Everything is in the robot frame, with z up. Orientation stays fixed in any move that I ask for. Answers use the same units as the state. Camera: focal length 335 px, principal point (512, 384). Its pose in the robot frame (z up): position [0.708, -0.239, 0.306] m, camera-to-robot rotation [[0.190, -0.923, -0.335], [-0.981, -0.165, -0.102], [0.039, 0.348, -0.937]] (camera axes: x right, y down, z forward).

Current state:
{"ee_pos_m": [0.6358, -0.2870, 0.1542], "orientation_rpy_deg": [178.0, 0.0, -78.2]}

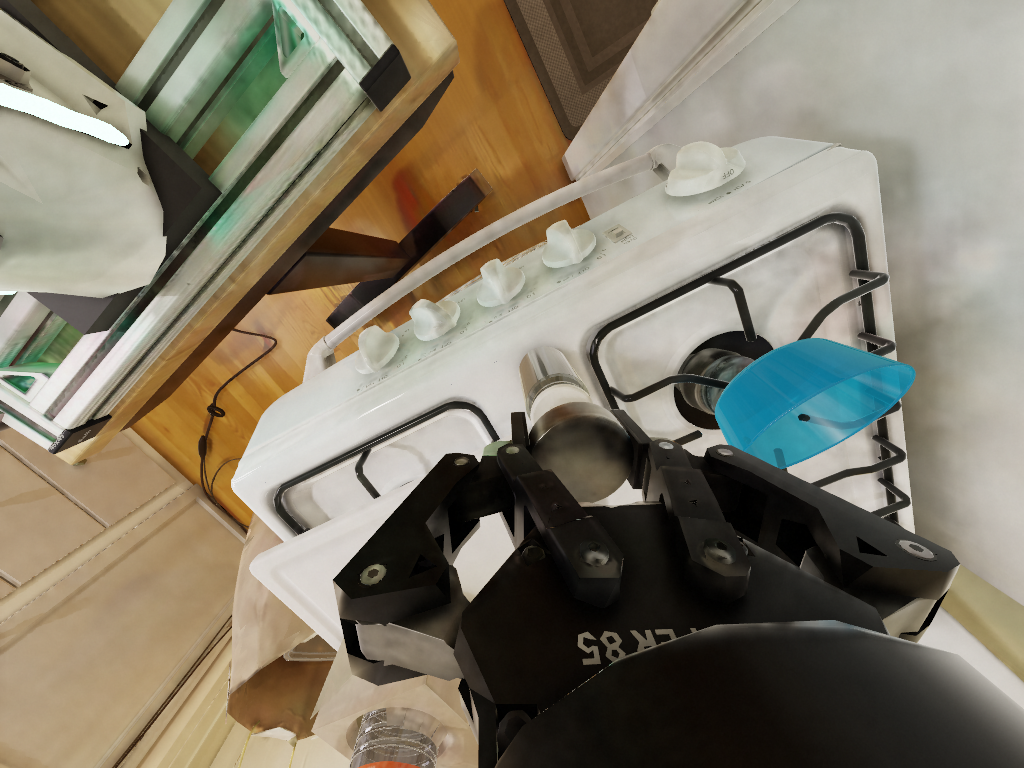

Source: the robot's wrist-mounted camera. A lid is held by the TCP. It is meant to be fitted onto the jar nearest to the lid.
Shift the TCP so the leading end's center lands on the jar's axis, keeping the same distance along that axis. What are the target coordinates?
[0.6261, -0.2940, 0.1542]
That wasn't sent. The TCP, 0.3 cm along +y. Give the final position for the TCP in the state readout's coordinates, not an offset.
[0.6358, -0.2840, 0.1542]
